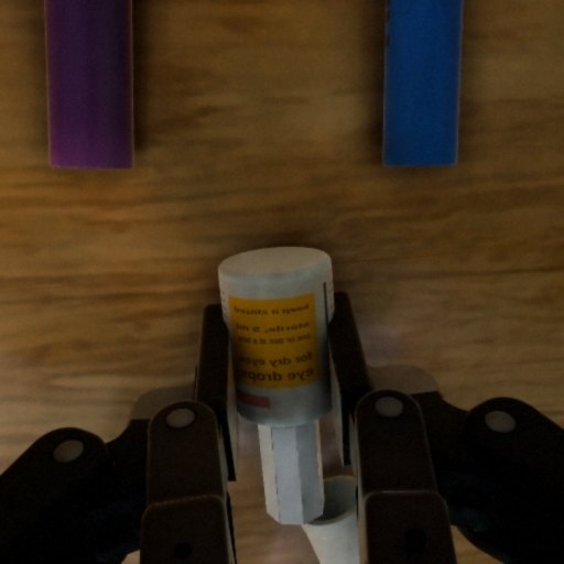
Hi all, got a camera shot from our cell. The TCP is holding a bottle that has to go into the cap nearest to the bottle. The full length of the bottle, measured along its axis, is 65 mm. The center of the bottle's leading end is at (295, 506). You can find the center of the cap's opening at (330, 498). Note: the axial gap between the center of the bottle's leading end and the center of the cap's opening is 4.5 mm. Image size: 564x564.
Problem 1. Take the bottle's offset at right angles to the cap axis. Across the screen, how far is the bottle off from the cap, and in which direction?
9 mm to the left
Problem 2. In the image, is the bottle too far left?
Yes
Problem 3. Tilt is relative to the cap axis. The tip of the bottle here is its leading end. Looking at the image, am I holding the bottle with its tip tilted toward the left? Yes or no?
Yes
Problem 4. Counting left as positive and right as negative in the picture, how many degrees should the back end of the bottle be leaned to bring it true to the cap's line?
15°
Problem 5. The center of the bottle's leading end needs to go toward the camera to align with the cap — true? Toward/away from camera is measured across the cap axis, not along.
No
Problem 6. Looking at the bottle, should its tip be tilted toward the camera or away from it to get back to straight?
toward
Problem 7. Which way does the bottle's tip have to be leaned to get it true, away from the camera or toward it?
Toward
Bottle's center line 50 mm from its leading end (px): (279, 321)
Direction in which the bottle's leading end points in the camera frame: [0.08, 0.95, 0.29]
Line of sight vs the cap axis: 56°
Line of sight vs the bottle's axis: 54°
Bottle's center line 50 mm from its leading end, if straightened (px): (223, 332)
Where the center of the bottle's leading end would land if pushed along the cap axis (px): (301, 520)
